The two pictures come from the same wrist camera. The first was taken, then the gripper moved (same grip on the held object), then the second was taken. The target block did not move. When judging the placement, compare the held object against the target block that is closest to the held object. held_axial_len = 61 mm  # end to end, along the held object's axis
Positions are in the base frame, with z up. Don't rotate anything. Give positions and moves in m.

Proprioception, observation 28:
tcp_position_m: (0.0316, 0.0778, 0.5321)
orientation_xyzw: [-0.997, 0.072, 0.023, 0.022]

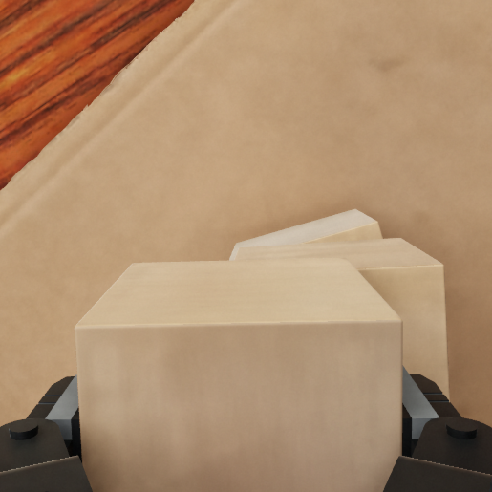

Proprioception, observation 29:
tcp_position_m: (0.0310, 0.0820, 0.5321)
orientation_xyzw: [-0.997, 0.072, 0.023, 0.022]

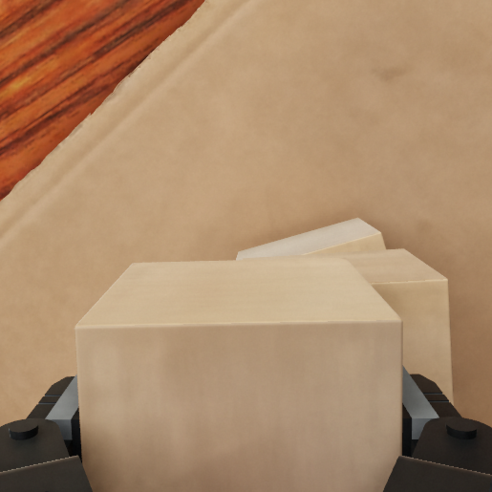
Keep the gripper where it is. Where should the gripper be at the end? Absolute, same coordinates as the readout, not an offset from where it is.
(0.0310, 0.0820, 0.5321)

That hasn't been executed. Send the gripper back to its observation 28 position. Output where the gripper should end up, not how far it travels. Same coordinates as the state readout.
(0.0316, 0.0778, 0.5321)
